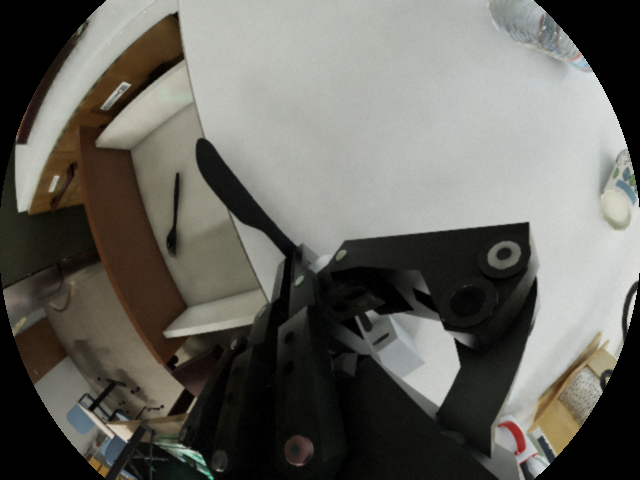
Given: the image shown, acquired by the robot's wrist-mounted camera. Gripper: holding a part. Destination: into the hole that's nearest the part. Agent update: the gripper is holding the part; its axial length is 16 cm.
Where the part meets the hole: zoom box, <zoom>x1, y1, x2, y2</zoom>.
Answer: <zoom>320, 270, 420, 370</zoom>
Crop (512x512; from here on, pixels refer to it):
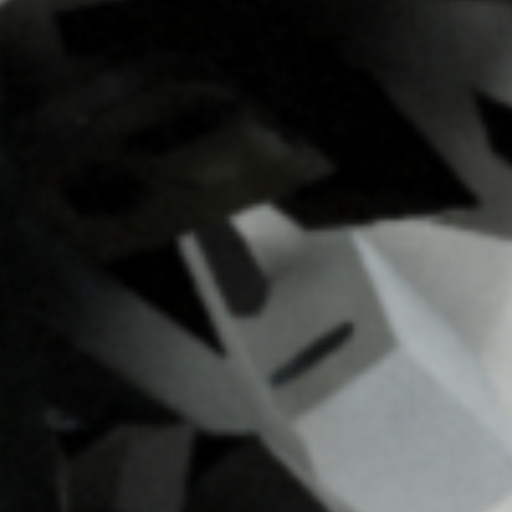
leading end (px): (257, 308)
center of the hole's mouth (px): (311, 355)
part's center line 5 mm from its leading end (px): (235, 288)
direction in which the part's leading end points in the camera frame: [0.67, 0.72, 0.19]
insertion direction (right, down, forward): [0.69, 0.71, 0.13]
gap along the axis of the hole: 13.6 mm
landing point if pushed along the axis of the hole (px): (317, 362)

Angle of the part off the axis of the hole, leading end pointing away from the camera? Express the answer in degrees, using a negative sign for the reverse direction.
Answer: 4
